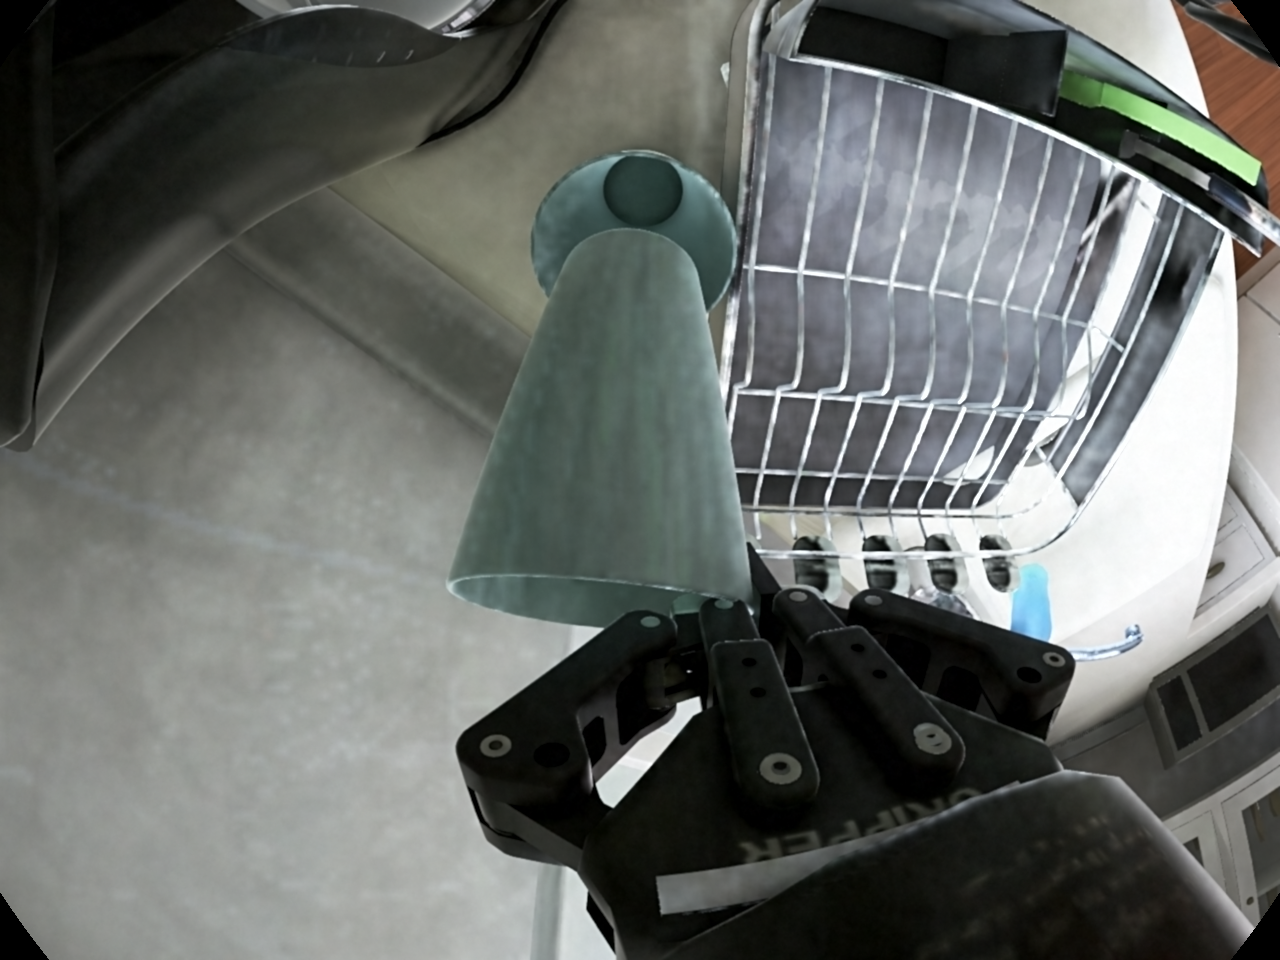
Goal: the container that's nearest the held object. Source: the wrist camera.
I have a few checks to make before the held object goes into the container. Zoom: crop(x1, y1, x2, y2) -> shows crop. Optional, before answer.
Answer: crop(300, 20, 980, 700)
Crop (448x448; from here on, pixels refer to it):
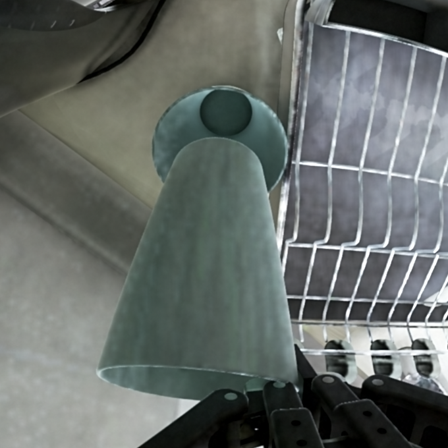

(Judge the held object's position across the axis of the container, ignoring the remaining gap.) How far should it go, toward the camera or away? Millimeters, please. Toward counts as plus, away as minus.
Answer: +4.3 mm

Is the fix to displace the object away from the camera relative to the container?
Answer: No

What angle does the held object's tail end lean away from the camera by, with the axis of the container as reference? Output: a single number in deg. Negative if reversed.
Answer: +23

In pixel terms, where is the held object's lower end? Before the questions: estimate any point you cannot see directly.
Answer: (217, 167)

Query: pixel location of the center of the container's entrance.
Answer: (219, 153)

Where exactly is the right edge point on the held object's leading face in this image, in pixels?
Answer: (259, 173)

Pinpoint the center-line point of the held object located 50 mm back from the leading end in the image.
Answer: (210, 233)

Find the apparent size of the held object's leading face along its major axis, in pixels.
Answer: 85 px

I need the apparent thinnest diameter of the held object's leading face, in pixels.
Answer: 59 px

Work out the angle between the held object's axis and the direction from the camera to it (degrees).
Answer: 45°

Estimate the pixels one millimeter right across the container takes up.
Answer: 1.6

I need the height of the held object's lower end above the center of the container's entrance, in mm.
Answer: 15.6 mm

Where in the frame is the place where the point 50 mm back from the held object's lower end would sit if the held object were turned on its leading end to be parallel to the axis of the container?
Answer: (212, 205)

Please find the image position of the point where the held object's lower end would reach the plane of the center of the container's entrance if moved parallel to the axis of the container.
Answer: (219, 159)
